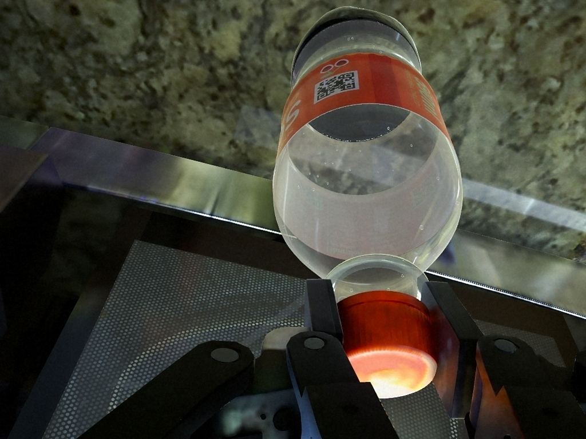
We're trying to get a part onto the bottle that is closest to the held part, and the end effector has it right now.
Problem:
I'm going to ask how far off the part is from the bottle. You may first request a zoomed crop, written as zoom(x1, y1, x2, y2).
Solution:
zoom(260, 200, 460, 400)
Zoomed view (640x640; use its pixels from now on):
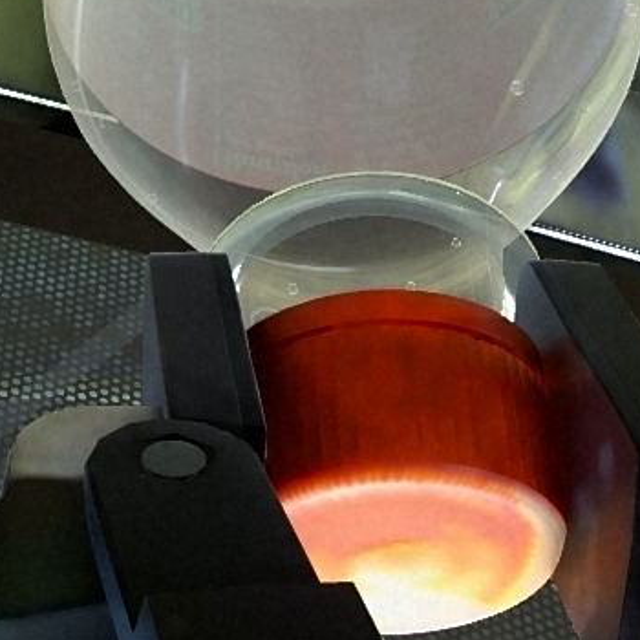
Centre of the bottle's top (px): (369, 318)
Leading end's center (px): (375, 387)
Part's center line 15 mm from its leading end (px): (390, 541)
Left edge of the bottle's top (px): (192, 331)
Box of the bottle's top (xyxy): [191, 182, 548, 440]
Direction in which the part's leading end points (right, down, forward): [0.02, -0.73, 0.68]
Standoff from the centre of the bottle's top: 8.9 mm
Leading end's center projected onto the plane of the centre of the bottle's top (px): (369, 316)
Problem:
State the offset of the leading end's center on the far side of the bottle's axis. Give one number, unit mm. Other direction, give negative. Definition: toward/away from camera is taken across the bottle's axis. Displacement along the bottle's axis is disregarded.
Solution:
-0.3
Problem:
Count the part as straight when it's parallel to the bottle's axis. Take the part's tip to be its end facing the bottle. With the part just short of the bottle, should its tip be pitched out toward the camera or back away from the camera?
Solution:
Back away from the camera
